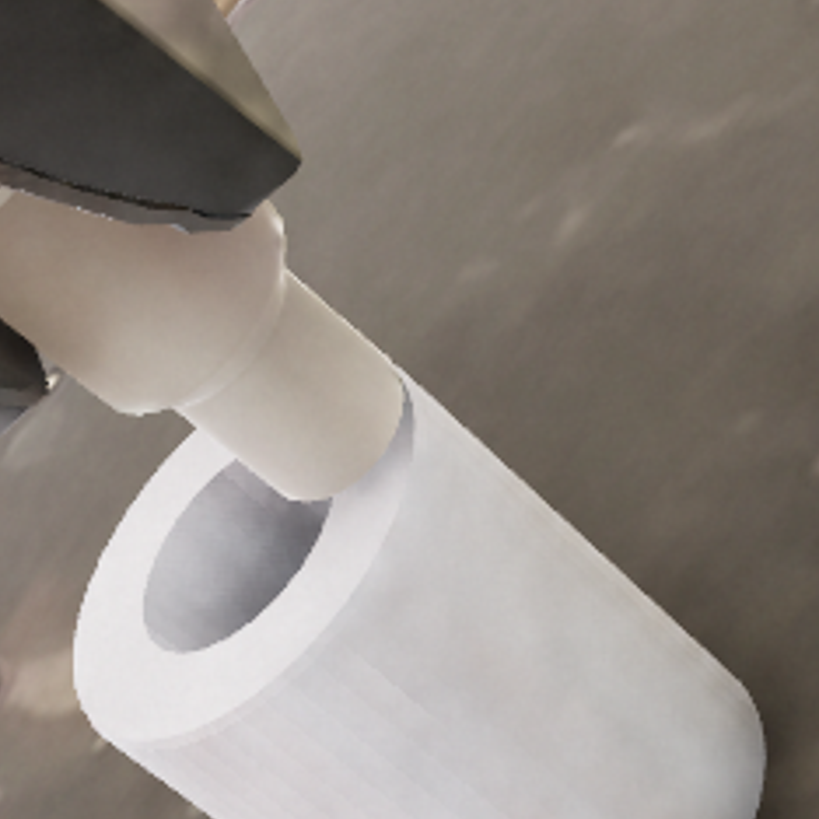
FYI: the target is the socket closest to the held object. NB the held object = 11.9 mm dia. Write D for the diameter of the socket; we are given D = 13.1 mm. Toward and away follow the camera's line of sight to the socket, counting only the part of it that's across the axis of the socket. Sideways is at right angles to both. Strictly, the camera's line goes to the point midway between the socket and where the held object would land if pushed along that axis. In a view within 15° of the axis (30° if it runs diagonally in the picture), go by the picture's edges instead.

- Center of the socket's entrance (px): (236, 542)
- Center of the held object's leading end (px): (340, 432)
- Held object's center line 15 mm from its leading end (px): (137, 262)
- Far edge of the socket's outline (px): (190, 500)
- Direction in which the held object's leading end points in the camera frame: [0.66, 0.41, 0.63]
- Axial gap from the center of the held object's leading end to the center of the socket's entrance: 0.4 mm
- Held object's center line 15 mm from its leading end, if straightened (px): (131, 246)
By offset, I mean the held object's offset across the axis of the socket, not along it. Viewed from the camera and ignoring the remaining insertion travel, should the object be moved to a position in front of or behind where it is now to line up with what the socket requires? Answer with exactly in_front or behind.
behind
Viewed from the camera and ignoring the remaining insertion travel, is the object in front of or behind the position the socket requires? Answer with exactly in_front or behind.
in_front
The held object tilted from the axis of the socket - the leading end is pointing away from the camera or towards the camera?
Away
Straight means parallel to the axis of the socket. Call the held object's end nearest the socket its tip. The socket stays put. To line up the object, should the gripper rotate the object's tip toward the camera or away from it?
Rotate the tip 6° toward the camera.
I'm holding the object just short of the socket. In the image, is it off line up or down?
up
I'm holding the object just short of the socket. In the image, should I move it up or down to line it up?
down
